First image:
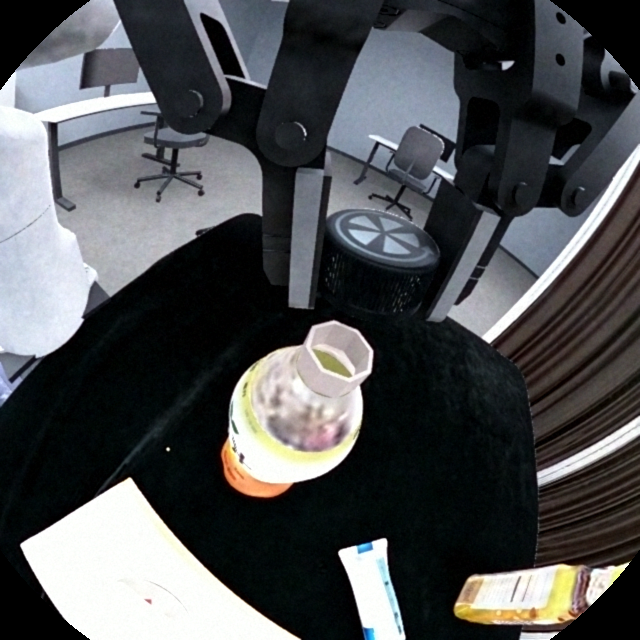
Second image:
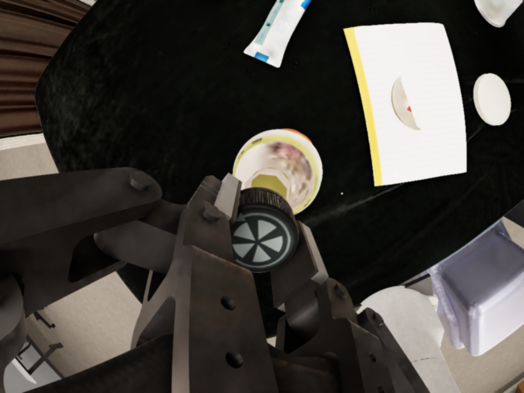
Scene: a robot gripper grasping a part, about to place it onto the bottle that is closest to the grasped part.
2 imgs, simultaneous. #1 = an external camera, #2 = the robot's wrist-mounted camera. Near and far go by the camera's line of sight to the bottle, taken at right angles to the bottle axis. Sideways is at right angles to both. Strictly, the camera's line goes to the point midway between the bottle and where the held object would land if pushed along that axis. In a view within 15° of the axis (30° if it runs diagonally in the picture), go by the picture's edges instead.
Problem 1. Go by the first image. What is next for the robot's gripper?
Swing the part's tail end 11° right and 6° away from the camera, pivoting on its leading end. Move the part 4.2 mm right and 1.9 mm toward the camera. Then slide it straight on.
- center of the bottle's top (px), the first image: (341, 349)
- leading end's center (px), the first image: (369, 281)
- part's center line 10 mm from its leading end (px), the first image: (378, 252)
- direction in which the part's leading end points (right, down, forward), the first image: [-0.13, 0.67, 0.73]
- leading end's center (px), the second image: (257, 221)
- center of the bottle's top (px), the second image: (266, 194)
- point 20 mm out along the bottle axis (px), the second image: (259, 206)
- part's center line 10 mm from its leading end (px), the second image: (257, 233)
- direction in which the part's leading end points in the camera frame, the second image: [-0.02, -0.38, 0.92]
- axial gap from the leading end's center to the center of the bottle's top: 27.5 mm
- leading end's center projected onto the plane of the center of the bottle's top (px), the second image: (266, 202)
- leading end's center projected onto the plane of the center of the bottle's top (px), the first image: (333, 339)
